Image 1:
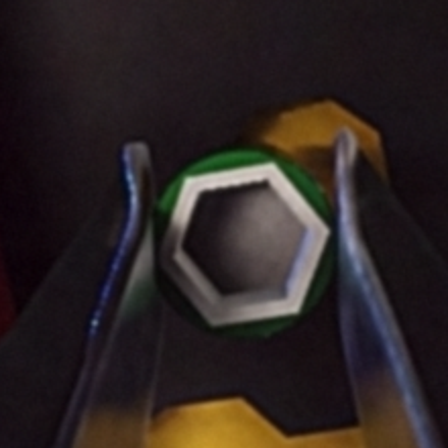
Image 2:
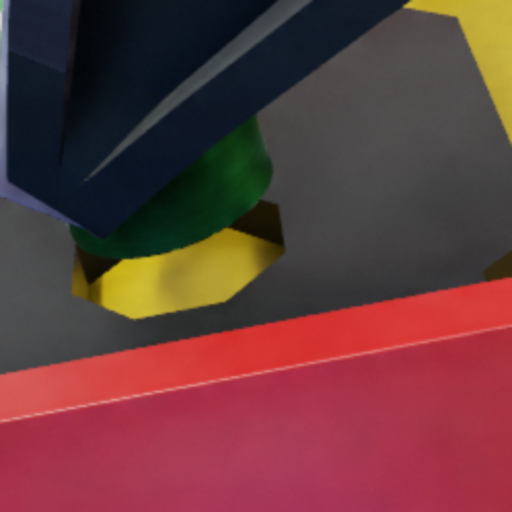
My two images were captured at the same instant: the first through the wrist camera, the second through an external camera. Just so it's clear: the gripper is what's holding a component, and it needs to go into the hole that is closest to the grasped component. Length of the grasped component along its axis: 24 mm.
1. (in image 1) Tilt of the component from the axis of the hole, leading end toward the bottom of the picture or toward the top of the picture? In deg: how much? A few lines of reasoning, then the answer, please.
Leading end at (248, 221)
20 mm back along its center line: (243, 241)
If it were straight, that would be at (238, 259)
The difference has a component of 18.4 px toward the top of the picture
At about 8.18 px/mm, that's 18.4 / 8.18 = 2.2 mm
Its tail end leans asin(2.2 / 20) = 6° that way, so its leading end points toward the bottom of the picture
=> 6 degrees down
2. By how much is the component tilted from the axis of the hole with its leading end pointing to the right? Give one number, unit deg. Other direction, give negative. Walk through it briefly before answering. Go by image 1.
Leading end at (248, 221)
20 mm back along its center line: (243, 241)
If it were straight, that would be at (238, 259)
The difference has a component of 4.4 px to the right
At about 8.45 px/mm, that's 4.4 / 8.45 = 0.5 mm
Its tail end leans asin(0.5 / 20) = 1° that way, so its leading end points to the left
=> -1
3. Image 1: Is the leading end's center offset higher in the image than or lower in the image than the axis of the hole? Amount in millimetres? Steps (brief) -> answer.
Leading end at (248, 221), hole at (304, 182)
Gap along the axis ≈ 11.3 mm
Pushed straight in, it lands at (252, 204)
Its miss has a component of 23.2 px toward the bottom of the picture
Scale that way ≈ 6.66 px/mm
Offset = 23.2 / 6.66 = 3.5 mm
=> 3.5 mm lower
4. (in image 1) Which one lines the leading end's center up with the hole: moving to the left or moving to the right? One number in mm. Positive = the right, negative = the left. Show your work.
Leading end at (248, 221), hole at (304, 182)
Gap along the axis ≈ 11.3 mm
Pushed straight in, it lands at (252, 204)
Its miss has a component of 51.7 px to the left
Scale that way ≈ 6.77 px/mm
Offset = 51.7 / 6.77 = 7.6 mm
=> 7.6
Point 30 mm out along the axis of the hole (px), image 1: (304, 230)
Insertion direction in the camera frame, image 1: [0.19, -0.12, 0.97]
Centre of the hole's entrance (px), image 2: (176, 248)
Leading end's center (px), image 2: (171, 199)
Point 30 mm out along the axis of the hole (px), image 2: (111, 0)
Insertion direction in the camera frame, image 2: [0.19, 0.75, 0.63]
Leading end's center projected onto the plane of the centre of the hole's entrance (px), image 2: (194, 286)
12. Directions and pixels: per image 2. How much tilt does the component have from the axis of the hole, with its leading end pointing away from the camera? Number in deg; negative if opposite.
-3
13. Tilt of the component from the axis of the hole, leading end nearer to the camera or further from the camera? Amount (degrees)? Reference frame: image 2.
3 degrees nearer
